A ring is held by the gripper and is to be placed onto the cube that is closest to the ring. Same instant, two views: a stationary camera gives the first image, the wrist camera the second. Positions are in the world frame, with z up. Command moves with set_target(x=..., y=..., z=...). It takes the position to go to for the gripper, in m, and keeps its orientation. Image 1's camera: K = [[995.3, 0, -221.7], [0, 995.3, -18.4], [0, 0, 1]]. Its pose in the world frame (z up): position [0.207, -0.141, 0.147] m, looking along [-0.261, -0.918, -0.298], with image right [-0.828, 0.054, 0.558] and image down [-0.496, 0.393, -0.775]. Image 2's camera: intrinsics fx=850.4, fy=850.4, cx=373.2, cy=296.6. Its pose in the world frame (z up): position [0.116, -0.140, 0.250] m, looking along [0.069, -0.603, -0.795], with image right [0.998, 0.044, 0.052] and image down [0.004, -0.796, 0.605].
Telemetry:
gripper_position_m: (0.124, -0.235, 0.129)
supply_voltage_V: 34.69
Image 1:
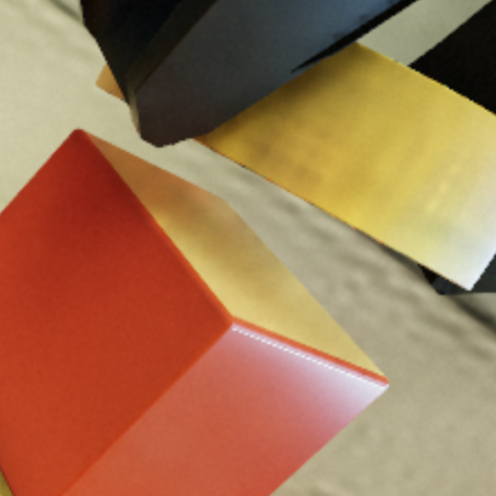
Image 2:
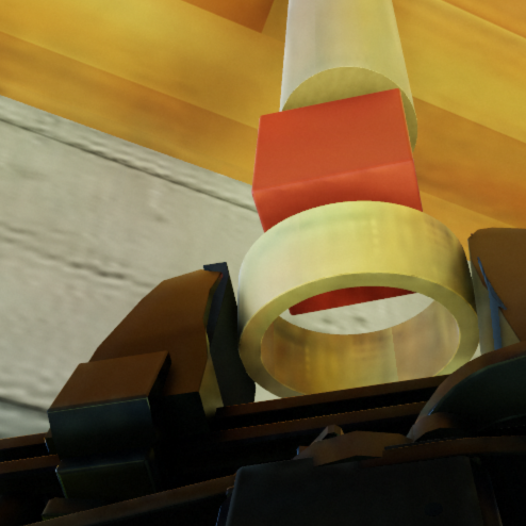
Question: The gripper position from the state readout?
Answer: (0.124, -0.235, 0.129)
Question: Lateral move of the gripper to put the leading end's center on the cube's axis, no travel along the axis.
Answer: set_target(x=0.123, y=-0.233, z=0.129)
